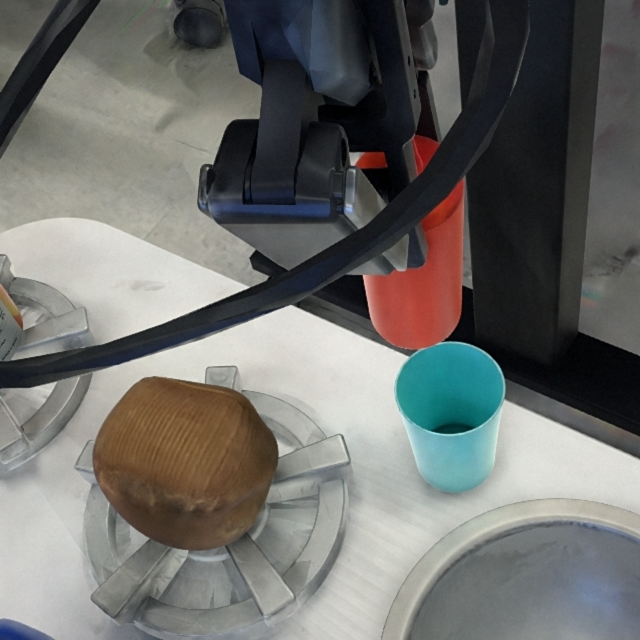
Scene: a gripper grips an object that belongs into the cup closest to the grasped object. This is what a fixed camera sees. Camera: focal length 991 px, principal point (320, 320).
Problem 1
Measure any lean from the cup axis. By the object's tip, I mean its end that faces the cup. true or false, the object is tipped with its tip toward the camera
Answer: false
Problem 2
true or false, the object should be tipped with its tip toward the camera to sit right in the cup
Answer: true
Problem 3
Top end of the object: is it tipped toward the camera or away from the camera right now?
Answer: toward
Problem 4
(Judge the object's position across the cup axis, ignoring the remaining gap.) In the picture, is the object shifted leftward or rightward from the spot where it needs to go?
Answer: It's shifted leftward.
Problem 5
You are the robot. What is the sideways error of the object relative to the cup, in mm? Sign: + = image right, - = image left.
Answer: -10.5 mm
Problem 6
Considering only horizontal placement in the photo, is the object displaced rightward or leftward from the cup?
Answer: It's displaced leftward.
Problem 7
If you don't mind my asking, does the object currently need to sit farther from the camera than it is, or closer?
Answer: farther
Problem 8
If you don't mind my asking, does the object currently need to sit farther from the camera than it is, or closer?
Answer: farther
